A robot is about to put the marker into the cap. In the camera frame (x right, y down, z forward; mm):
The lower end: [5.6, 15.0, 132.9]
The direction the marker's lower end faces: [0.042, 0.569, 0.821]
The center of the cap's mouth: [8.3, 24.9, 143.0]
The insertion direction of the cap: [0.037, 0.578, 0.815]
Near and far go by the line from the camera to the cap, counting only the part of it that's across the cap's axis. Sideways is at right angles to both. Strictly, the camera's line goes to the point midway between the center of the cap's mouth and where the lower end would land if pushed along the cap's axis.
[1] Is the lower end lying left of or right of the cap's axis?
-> Left
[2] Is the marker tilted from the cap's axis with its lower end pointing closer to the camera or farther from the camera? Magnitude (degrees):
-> 1° farther
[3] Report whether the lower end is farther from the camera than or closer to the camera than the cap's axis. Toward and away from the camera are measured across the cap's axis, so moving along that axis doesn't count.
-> Farther
